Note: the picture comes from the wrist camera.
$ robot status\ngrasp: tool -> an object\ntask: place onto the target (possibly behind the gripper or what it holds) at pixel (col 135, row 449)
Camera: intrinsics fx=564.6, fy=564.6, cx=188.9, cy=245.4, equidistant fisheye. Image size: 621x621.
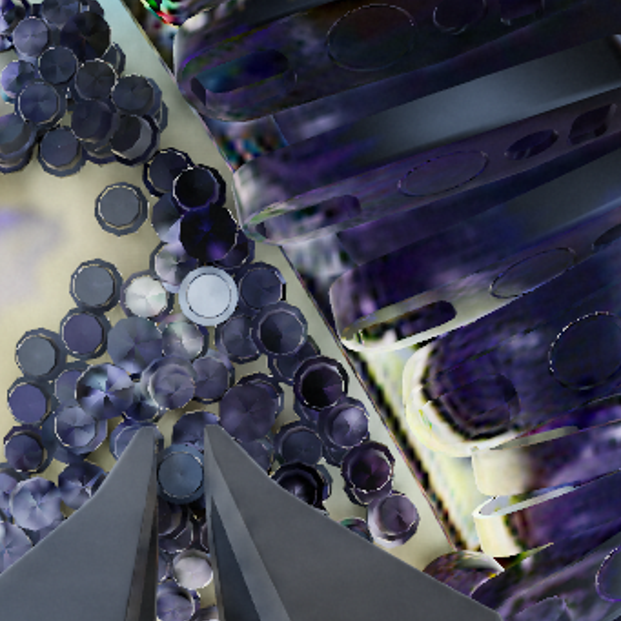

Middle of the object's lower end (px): (179, 474)
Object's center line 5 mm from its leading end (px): (180, 474)
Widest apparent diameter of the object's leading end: 61 px
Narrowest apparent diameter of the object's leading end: 58 px
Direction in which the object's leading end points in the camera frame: [-0.05, 0.37, 0.93]
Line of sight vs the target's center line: 15.2°
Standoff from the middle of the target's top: 6 mm
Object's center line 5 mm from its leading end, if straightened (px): (179, 480)
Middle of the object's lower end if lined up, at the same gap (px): (132, 455)
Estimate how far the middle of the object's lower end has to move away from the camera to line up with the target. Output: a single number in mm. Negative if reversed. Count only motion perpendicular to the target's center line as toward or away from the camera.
-2
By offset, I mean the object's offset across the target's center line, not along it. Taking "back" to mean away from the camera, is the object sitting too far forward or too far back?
too far back
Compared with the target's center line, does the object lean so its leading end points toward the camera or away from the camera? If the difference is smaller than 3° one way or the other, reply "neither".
Away
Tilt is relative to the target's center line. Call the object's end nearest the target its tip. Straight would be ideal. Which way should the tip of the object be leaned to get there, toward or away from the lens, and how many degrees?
Toward the lens, 15.7°
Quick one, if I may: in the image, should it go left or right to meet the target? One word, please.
left
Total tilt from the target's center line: 15.7°
